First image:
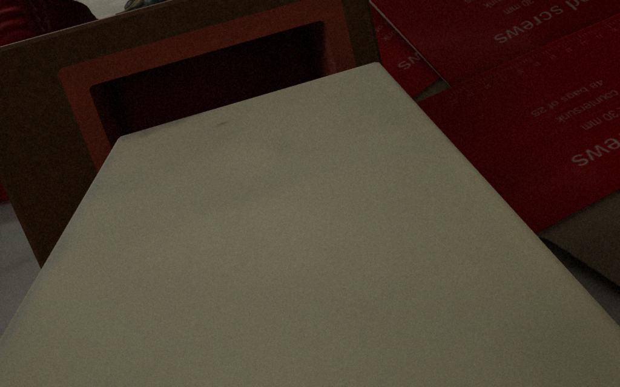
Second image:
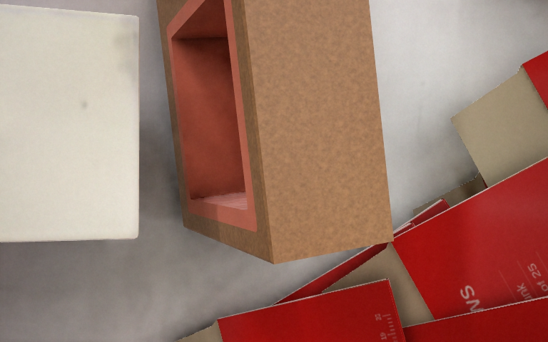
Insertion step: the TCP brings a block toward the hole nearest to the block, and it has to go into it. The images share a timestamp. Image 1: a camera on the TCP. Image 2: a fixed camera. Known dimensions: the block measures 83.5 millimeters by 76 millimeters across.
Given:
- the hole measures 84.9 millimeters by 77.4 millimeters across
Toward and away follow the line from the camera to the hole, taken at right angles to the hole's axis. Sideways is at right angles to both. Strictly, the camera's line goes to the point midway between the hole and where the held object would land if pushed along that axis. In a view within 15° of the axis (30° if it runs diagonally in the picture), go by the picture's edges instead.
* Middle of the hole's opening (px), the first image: (246, 175)
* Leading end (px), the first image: (288, 225)
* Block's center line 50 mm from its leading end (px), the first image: (301, 322)
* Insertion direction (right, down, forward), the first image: [-0.20, -0.30, 0.93]
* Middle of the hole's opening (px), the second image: (203, 110)
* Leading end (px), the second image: (132, 136)
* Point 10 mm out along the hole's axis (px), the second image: (178, 112)
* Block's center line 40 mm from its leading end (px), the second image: (25, 133)
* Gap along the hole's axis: 27.8 mm
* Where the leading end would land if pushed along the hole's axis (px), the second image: (198, 130)
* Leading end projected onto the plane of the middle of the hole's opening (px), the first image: (275, 197)
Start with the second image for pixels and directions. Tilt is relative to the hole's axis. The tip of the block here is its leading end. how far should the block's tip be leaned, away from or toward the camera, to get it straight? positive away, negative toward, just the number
+4.8°
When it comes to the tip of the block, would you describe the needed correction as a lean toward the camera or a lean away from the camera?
Away
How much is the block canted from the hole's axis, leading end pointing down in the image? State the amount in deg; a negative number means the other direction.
+7.0
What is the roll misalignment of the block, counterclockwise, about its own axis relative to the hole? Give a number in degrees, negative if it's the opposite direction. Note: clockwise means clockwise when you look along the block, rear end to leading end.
+1.5
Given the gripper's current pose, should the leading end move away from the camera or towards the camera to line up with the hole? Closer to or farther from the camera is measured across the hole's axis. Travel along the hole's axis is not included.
Towards
